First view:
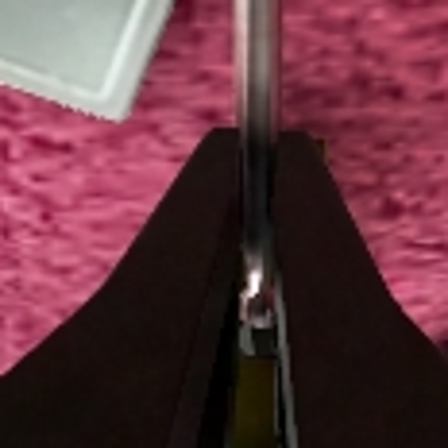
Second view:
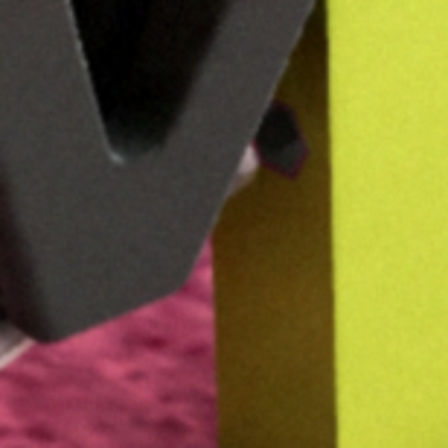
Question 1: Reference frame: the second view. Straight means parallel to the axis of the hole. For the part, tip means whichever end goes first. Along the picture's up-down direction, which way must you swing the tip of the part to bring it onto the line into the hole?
Downward
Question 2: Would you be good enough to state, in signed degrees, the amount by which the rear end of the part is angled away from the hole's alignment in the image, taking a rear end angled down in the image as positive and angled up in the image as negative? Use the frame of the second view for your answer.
+8°
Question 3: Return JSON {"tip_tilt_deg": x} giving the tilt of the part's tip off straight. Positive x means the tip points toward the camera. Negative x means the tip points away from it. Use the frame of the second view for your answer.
{"tip_tilt_deg": 12}
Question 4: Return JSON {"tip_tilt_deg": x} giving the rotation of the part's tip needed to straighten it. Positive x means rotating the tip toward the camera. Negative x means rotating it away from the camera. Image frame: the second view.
{"tip_tilt_deg": -12}
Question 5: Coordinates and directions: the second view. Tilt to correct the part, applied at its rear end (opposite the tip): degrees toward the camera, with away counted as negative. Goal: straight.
12°
